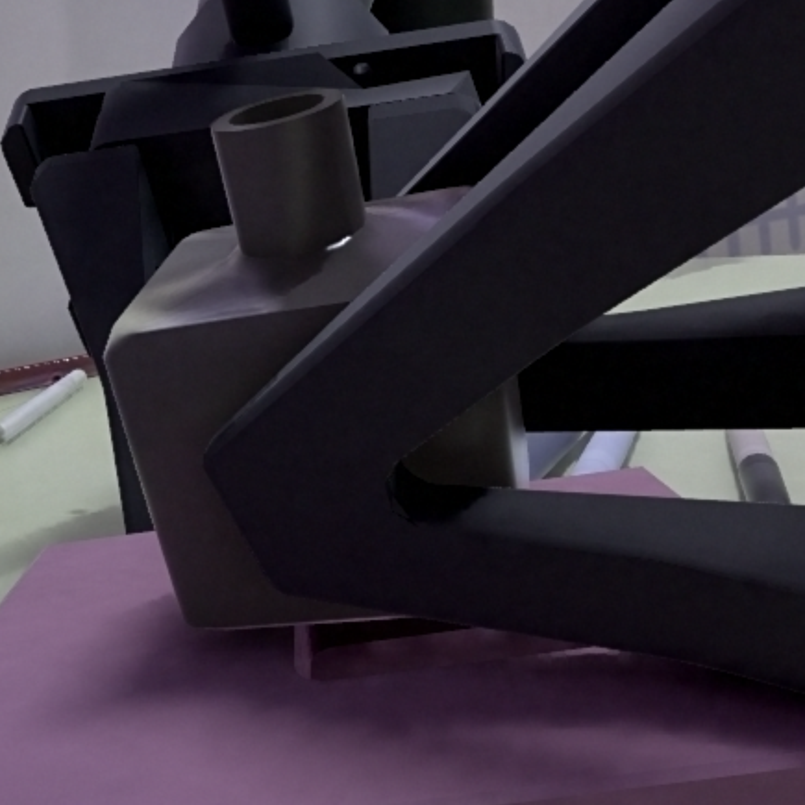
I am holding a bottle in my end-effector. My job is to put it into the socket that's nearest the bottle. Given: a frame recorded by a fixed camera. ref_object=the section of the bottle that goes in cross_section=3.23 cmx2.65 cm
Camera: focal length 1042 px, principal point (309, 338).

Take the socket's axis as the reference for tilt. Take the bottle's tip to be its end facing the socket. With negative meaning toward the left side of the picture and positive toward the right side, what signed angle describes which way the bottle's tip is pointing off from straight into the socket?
+5°

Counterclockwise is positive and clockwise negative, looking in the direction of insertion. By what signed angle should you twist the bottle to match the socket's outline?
+14°

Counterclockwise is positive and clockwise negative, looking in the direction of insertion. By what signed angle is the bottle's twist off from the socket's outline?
-14°

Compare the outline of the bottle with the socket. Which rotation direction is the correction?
Counterclockwise

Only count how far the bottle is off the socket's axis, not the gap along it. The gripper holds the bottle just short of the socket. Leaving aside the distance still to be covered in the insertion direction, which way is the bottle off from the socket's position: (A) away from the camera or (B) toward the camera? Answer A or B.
A

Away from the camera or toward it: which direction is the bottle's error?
Away from the camera.

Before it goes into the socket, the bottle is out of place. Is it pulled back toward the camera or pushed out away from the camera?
Pushed out

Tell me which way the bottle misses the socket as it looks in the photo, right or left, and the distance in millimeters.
Left, 10.5 millimeters

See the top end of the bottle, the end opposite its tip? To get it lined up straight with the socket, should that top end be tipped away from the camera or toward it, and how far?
Away from the camera, 15 degrees.
